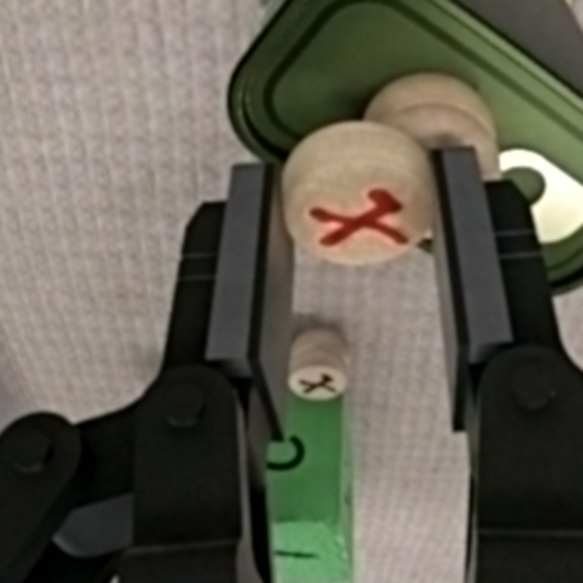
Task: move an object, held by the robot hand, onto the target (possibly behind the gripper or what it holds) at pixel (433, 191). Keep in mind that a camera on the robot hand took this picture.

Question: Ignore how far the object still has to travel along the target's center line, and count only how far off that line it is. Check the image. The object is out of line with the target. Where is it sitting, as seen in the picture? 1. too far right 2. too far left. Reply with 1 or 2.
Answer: 2

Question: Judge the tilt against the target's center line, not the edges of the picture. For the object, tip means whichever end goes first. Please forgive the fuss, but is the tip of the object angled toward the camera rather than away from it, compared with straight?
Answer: Yes

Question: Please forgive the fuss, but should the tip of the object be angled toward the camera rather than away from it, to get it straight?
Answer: No

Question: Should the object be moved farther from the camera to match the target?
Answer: Yes

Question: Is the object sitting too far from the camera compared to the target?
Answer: No
